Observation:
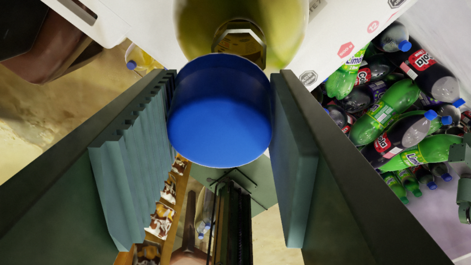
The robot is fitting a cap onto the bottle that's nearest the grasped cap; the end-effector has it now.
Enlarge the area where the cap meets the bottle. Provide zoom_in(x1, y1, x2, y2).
zoom_in(160, 0, 330, 170)
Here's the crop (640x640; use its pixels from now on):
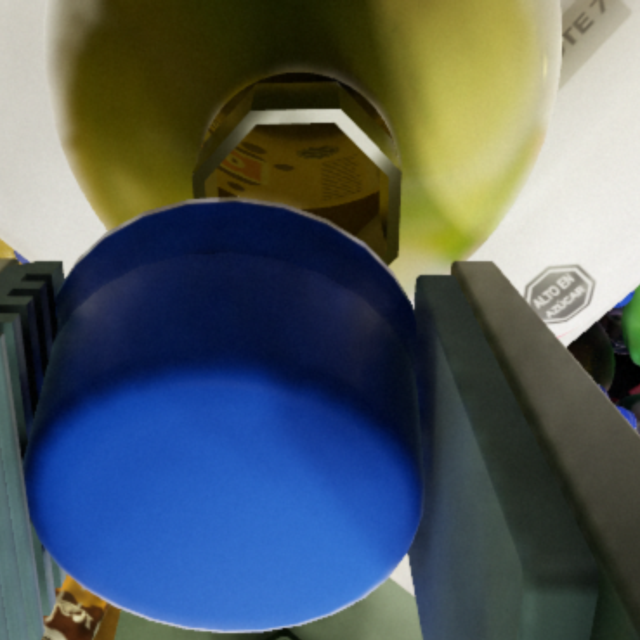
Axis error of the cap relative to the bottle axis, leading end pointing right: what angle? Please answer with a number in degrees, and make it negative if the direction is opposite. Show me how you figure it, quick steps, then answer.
Leading end at [235, 364]
10 mm back along its center line: [229, 444]
If it were straight, that would be at [227, 420]
The difference has a component of 3.0 px right
At about 12.89 px/mm, that's 3.0 / 12.89 = 0.2 mm
Its rear end leans asin(0.2 / 10) = 1° that way, so its leading end points left
Answer: -1
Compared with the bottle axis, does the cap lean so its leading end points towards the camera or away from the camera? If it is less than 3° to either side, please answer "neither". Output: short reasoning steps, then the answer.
Leading end at [235, 364]
10 mm back along its center line: [229, 444]
If it were straight, that would be at [227, 420]
The difference has a component of 25.4 px away from the camera
At about 11.15 px/mm, that's 25.4 / 11.15 = 2.3 mm
Its rear end leans asin(2.3 / 10) = 13° that way, so its leading end points towards the camera
Answer: towards
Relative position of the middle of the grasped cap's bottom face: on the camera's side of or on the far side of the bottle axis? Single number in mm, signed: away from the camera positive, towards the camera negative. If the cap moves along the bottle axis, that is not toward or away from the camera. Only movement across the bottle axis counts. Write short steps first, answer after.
Leading end at [235, 364], bottle at [295, 217]
Gap along the axis ≈ 35.7 mm
Pushed straight on, it lands at [254, 229]
Its miss has a component of 15.9 px away from the camera
Scale that way ≈ 8.56 px/mm
Offset = 15.9 / 8.56 = 1.9 mm
Answer: 1.9
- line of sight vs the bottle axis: 18°
